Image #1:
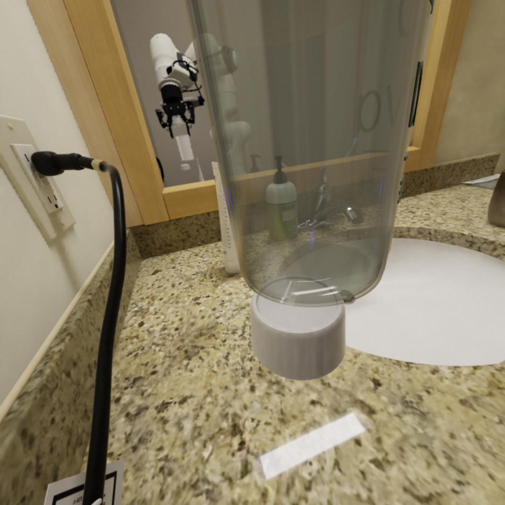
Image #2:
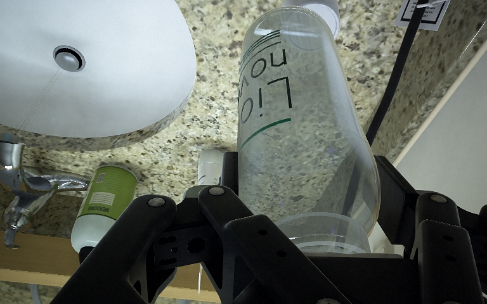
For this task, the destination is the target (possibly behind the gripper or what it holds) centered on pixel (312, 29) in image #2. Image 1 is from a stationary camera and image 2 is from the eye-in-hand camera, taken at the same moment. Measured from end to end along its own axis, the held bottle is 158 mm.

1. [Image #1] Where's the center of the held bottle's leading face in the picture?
(307, 265)
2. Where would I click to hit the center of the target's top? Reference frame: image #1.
(295, 298)
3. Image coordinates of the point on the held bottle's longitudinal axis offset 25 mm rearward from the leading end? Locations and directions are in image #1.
(305, 207)
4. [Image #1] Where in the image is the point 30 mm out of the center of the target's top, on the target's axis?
(292, 220)
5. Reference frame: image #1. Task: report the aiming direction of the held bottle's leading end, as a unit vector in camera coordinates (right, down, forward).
[0.14, 0.89, 0.44]
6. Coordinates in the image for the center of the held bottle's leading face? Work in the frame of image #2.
(286, 46)
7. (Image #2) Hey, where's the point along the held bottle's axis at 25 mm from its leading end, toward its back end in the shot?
(290, 71)
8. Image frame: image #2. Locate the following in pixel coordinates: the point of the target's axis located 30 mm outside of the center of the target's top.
(318, 56)
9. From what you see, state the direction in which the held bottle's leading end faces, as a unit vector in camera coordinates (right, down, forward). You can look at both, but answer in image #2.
[0.00, -0.74, 0.67]
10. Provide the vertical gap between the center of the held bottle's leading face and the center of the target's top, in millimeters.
3.7
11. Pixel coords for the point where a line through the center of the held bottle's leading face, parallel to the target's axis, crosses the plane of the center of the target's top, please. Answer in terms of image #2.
(286, 43)
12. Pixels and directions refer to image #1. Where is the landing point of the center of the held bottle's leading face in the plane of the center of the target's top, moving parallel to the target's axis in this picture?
(307, 273)
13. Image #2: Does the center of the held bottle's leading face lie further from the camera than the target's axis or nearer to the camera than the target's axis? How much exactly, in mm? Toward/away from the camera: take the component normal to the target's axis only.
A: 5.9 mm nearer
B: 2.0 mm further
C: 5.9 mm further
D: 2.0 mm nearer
C
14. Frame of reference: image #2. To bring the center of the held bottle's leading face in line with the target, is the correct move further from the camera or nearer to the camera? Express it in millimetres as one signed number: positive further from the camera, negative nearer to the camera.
-5.9
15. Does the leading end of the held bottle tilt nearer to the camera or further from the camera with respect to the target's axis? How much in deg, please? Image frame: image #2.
1 degree nearer
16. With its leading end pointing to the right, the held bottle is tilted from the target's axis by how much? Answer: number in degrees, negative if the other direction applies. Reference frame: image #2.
-1
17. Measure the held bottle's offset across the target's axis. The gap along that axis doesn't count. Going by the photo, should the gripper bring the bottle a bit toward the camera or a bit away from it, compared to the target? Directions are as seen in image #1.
A bit toward the camera, 17.0 mm.
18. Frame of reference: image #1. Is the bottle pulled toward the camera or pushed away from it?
pushed
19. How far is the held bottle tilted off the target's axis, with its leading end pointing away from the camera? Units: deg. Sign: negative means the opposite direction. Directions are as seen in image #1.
0
